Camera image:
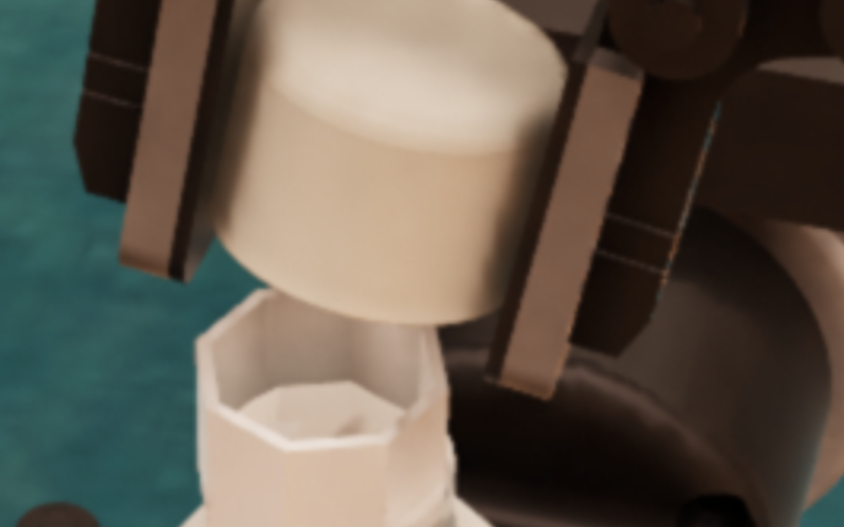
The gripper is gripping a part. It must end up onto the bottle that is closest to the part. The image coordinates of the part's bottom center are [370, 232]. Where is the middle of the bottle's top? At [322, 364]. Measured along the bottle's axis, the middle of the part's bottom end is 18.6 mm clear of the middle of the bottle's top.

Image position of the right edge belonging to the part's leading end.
[531, 262]

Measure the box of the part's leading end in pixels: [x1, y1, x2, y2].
[206, 143, 531, 327]

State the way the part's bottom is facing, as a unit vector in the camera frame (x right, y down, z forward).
[-0.21, 0.77, 0.60]

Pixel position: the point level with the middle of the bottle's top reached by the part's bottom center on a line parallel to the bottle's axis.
[365, 374]

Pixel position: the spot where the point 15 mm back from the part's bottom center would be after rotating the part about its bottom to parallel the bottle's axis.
[373, 110]

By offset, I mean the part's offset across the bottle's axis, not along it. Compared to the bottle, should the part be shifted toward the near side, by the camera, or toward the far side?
Toward the far side, 1.4 mm.

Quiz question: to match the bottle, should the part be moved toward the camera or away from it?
Away from it

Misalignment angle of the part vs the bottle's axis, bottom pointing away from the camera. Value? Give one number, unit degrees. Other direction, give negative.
-8

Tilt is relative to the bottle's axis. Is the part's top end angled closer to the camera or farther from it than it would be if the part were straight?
It's angled farther from the camera.

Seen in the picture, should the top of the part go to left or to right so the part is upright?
left

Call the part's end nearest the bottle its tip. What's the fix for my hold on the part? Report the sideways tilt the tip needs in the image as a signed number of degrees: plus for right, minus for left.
10°
